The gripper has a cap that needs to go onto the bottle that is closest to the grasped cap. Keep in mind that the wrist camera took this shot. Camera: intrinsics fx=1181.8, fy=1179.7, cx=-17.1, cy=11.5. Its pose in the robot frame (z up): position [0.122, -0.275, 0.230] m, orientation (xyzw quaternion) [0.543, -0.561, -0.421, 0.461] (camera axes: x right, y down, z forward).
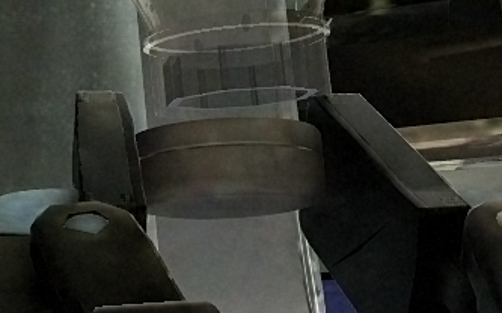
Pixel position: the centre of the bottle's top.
(241, 99)

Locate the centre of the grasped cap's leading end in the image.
(221, 137)

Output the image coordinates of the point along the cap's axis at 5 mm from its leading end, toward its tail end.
(224, 173)

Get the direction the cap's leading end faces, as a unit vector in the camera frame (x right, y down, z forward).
[-0.02, -0.95, 0.31]

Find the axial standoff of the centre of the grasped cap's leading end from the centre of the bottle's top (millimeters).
5

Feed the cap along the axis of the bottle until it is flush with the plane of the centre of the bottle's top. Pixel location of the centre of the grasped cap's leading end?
(217, 101)

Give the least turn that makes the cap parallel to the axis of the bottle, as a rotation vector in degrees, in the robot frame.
[2, -5, 0]

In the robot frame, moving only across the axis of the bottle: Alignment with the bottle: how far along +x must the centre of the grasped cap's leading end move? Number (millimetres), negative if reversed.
1

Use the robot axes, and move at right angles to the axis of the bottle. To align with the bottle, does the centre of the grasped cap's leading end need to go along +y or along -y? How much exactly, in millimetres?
3 mm -y

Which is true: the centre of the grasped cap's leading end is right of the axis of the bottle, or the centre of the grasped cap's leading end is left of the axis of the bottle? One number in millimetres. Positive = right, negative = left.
-3

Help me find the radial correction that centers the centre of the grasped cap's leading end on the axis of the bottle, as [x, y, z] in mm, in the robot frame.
[1.0, -3.1, 0.0]

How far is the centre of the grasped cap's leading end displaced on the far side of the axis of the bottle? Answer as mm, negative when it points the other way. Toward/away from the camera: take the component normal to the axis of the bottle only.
0

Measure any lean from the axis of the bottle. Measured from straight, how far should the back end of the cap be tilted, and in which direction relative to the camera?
6°, away from the camera

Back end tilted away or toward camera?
toward
